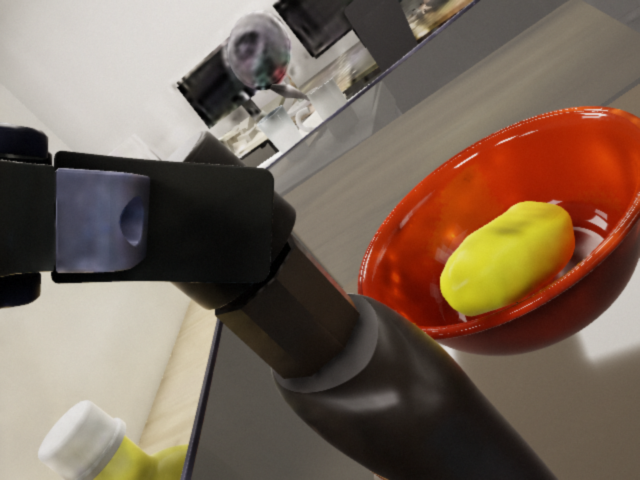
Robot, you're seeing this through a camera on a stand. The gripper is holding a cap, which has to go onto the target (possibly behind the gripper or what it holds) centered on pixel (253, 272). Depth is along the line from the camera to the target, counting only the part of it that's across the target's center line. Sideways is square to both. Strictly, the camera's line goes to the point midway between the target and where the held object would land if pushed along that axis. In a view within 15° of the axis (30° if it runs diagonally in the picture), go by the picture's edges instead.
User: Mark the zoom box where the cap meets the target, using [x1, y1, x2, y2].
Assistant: [170, 180, 350, 360]
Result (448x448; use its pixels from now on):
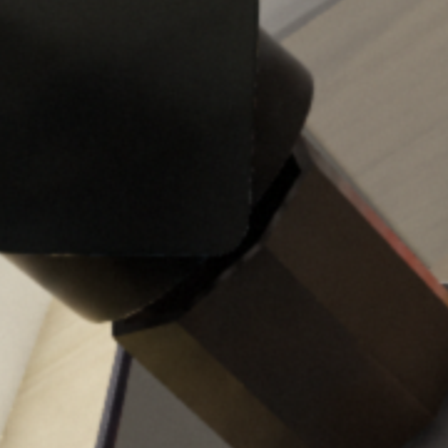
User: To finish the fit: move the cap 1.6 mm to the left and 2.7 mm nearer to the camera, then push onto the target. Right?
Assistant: Not yet. Swing the cap's top 4° to the right, pivoting on its leading end. Then make that move, and slide it straight on.
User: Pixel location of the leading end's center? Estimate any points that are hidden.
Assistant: (195, 190)
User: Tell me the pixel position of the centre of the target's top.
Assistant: (208, 229)
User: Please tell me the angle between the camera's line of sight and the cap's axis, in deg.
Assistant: 72°
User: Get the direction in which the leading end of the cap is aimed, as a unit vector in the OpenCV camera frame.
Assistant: [0.67, 0.64, 0.39]
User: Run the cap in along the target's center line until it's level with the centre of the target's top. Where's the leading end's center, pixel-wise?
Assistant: (214, 210)
